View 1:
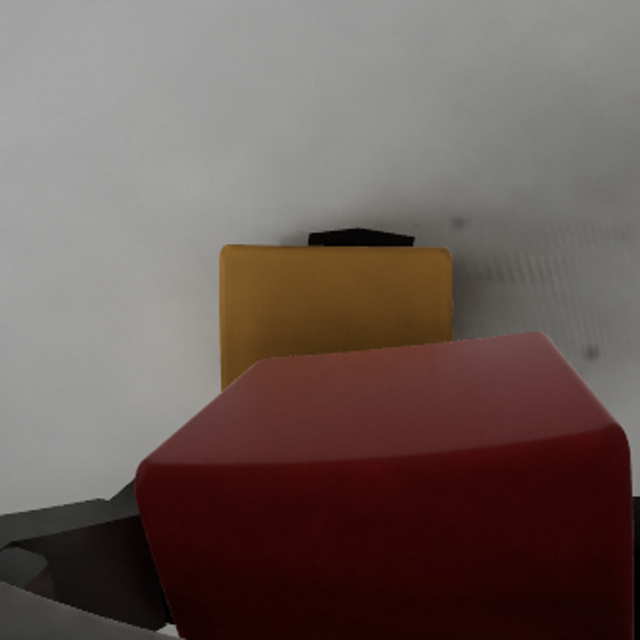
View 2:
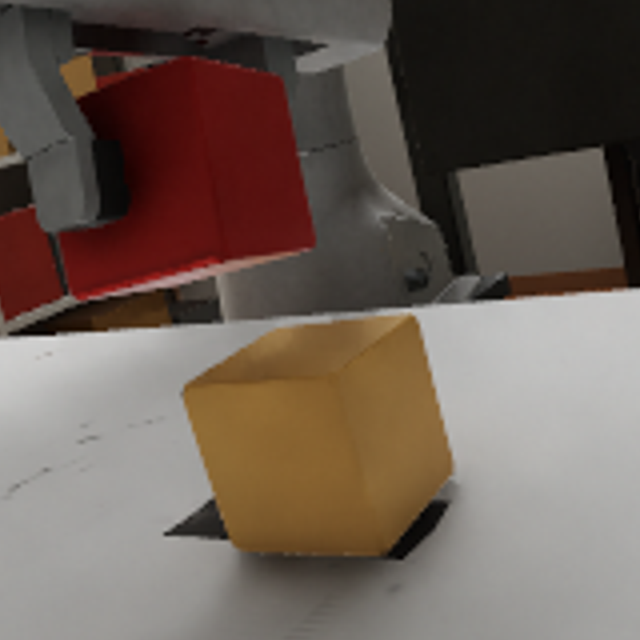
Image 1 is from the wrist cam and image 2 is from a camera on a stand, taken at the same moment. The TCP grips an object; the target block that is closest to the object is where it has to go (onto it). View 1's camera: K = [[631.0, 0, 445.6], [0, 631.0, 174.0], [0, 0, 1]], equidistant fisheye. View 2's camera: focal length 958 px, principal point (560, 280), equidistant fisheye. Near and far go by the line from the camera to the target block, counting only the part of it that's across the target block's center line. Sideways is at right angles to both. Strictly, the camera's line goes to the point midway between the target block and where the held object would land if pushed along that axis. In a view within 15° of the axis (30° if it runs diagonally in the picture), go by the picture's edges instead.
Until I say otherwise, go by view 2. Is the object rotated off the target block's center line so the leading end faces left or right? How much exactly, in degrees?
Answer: Left, 2°

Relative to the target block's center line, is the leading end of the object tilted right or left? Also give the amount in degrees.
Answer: Left, 2°

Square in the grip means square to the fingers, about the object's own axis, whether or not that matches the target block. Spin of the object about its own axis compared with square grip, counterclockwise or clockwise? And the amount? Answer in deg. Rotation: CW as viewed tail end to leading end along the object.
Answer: Counterclockwise, 10°

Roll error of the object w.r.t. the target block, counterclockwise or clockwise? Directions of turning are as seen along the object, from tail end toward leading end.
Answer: Counterclockwise

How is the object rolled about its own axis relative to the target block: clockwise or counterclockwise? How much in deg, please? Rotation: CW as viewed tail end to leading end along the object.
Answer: Counterclockwise, 7°

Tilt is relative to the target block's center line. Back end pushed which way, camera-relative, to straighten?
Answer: Toward the camera.

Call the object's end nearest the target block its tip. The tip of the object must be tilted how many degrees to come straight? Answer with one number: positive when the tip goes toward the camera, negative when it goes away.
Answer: -11°

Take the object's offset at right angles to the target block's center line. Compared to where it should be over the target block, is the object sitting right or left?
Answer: left

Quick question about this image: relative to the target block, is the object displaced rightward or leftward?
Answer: It's displaced leftward.
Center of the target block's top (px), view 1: (336, 364)
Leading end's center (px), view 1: (417, 480)
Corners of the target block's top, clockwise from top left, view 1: (218, 243), (454, 246), (454, 472), (224, 474)
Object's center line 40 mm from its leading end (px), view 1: (405, 628)
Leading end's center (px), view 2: (198, 275)
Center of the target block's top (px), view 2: (299, 347)
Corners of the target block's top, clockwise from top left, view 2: (175, 387), (274, 326), (419, 310), (332, 375)
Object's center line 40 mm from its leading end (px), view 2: (166, 117)
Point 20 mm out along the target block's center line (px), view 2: (279, 272)
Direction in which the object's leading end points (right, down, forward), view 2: [0.22, 0.97, 0.04]
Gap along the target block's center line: 24.8 mm
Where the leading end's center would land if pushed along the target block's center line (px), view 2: (224, 369)
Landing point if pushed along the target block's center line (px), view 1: (400, 439)
